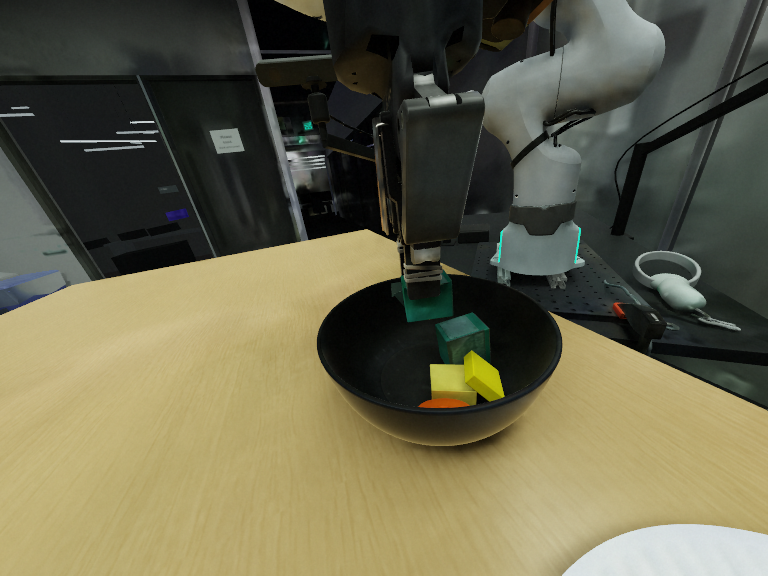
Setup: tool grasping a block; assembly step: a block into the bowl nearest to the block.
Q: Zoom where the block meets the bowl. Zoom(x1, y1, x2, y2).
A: zoom(160, 140, 570, 550)
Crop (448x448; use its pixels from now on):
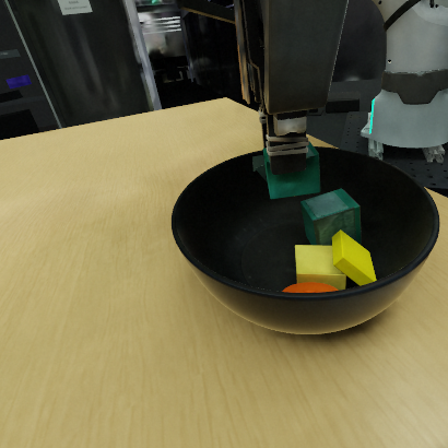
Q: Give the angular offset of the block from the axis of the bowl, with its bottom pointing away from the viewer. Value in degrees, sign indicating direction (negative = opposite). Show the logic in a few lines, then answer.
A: Bottom at (291, 187)
10 mm back along its center line: (290, 174)
If it were straight, that would be at (290, 174)
The difference has a component of 0.1 px away from the viewer
At about 0.68 px/mm, that's 0.1 / 0.68 = 0.1 mm
Its back end leans asin(0.1 / 10) = 1° that way, so its bottom points toward the viewer
Final answer: -1
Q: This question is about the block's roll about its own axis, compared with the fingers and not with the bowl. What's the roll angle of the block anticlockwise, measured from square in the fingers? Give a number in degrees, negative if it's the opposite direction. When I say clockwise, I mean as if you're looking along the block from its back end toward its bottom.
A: -3
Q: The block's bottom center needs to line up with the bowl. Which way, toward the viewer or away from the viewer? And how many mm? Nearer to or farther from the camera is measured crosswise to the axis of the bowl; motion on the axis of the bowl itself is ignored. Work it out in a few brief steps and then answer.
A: Bottom at (291, 187), bowl at (292, 190)
Gap along the axis ≈ 3.0 mm
Pushed straight in, it lands at (291, 190)
Its miss has a component of 0.3 px toward the viewer
Scale that way ≈ 0.73 px/mm
Offset = 0.3 / 0.73 = 0.4 mm
Final answer: 0.4 mm away
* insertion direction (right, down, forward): [0.12, 0.90, 0.41]
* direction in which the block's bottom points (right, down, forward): [0.15, 0.91, 0.38]
